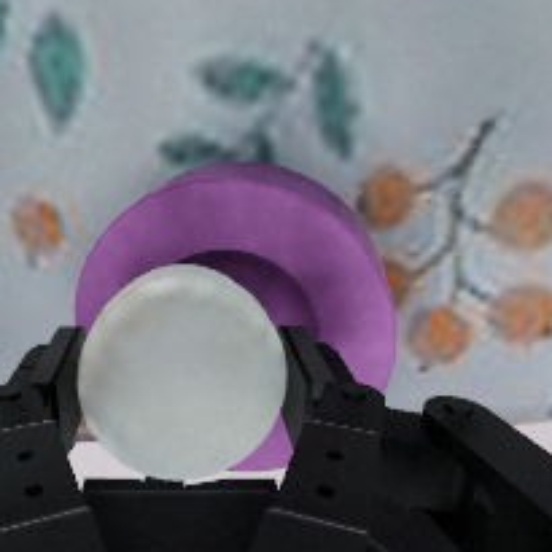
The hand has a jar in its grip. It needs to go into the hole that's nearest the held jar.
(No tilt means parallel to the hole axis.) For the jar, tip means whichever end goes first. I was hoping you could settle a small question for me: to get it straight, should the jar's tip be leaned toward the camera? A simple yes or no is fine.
Yes
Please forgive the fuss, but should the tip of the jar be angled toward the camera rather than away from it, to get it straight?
Yes
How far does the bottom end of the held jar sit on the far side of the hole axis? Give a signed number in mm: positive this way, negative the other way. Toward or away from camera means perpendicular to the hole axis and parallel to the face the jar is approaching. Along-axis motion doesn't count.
+4
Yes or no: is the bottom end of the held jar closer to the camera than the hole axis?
No
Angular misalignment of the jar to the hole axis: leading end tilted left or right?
Left
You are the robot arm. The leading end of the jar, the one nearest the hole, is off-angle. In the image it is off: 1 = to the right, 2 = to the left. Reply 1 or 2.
2
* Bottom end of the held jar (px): (180, 347)
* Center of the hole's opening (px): (224, 342)
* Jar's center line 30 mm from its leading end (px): (179, 387)
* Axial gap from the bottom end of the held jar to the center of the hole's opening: 7 mm
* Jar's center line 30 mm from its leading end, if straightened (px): (154, 399)
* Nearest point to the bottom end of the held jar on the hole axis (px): (220, 352)
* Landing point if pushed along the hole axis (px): (185, 338)
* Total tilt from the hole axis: 15°
